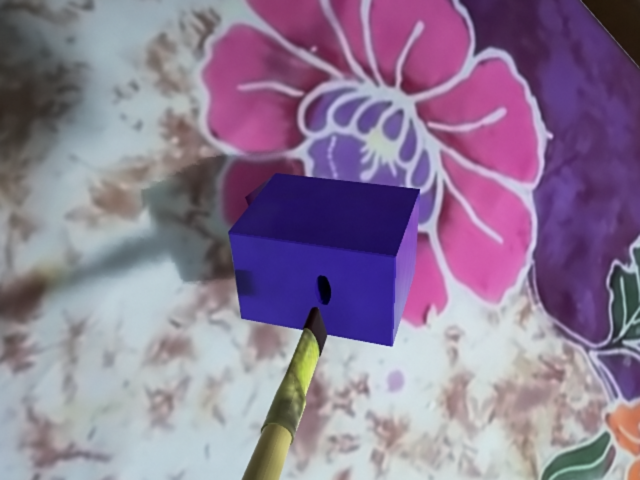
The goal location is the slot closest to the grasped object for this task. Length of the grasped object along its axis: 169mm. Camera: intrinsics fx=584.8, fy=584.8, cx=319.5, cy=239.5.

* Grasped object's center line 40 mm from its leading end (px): (278, 431)

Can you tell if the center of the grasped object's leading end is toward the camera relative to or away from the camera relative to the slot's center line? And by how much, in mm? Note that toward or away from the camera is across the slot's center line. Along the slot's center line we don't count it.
Toward, 5 mm

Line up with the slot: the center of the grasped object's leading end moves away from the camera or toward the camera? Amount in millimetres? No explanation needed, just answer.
Away, 5 mm
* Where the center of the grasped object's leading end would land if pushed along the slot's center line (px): (336, 283)
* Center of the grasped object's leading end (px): (319, 320)
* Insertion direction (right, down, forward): [0.30, -0.54, 0.79]

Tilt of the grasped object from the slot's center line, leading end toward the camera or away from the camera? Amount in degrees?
Away, 6.8 deg

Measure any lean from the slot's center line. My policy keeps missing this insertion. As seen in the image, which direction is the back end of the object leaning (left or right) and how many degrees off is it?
Right, 2.8 degrees

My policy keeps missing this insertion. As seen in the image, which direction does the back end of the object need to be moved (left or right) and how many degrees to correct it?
Left, 2.8 degrees
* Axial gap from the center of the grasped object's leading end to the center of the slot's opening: 17 mm
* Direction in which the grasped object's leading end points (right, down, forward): [0.22, -0.47, 0.86]
